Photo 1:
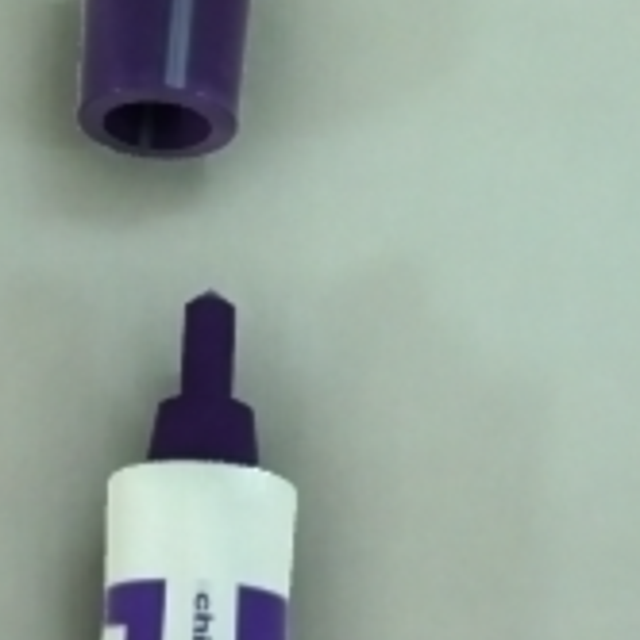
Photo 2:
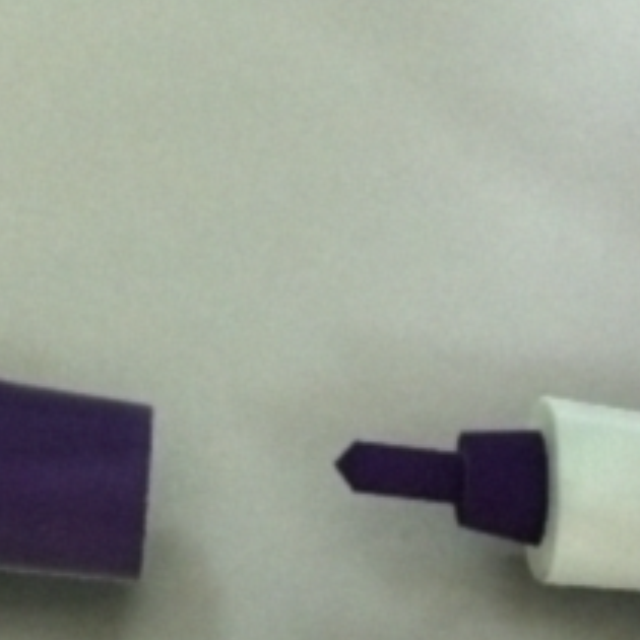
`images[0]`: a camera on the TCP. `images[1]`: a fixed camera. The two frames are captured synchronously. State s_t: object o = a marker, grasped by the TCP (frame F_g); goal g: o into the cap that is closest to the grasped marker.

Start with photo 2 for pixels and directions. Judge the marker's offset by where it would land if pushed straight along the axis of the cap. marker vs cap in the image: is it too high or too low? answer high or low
high

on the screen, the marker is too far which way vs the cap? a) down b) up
b

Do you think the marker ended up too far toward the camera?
No
